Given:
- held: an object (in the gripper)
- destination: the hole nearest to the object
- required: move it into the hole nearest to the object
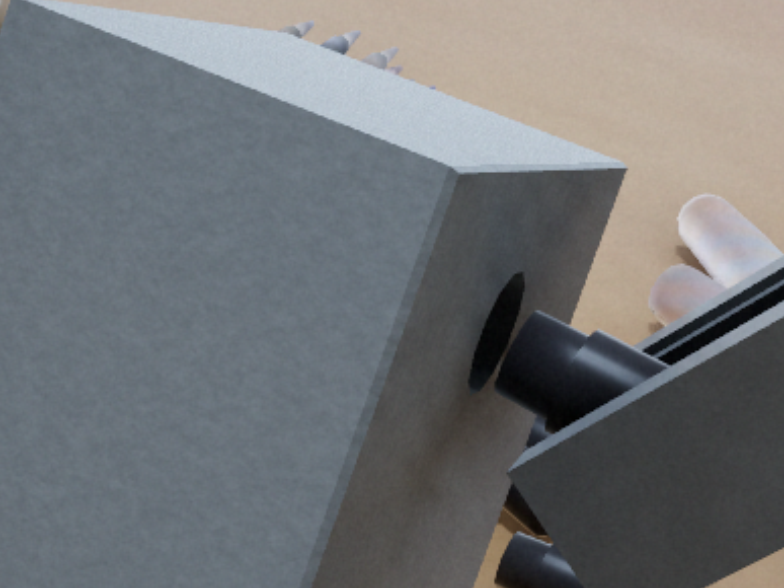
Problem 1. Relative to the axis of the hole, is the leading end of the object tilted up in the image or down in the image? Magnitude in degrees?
up, 5°
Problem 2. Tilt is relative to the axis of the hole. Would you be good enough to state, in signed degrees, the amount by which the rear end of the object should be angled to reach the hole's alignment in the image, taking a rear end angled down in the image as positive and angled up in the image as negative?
-5°
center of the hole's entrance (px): [497, 333]
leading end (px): [516, 350]
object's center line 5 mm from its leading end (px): [578, 383]
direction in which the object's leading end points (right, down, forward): [-0.88, -0.45, 0.16]
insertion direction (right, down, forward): [-0.91, -0.36, 0.21]
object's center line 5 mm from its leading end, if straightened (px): [580, 376]
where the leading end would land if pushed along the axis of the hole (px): [492, 341]
